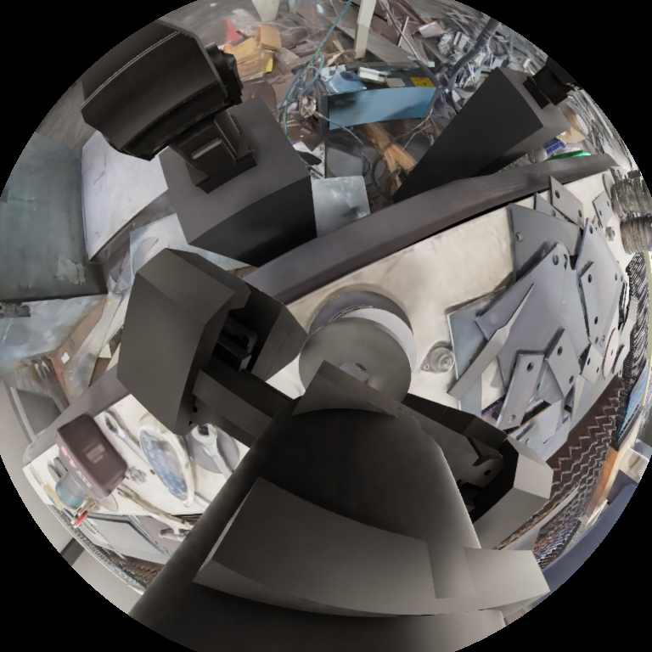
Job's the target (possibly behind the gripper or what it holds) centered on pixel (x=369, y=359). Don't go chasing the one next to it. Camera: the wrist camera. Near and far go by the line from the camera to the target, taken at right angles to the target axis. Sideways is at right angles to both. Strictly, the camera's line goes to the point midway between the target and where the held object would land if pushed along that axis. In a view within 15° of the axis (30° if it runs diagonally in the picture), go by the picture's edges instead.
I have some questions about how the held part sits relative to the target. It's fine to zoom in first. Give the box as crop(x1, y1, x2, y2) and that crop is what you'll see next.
crop(230, 270, 440, 480)
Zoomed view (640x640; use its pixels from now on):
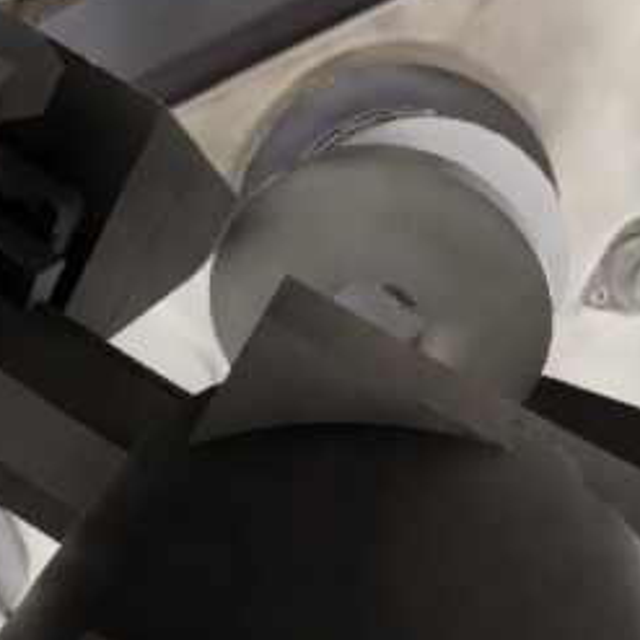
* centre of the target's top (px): (426, 272)
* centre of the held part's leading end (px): (381, 305)
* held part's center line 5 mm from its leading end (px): (377, 317)
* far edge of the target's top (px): (487, 393)
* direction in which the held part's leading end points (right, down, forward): [0.27, -0.33, 0.90]
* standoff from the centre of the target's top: 16 mm
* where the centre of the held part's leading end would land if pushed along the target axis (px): (372, 284)
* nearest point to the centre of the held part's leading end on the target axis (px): (439, 292)
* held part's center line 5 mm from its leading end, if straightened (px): (384, 313)
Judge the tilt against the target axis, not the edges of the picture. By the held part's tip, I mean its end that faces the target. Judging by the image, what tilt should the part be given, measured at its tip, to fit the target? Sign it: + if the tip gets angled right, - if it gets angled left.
-20°
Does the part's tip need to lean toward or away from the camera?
It needs to lean away from the camera.
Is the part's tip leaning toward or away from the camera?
It's leaning toward the camera.
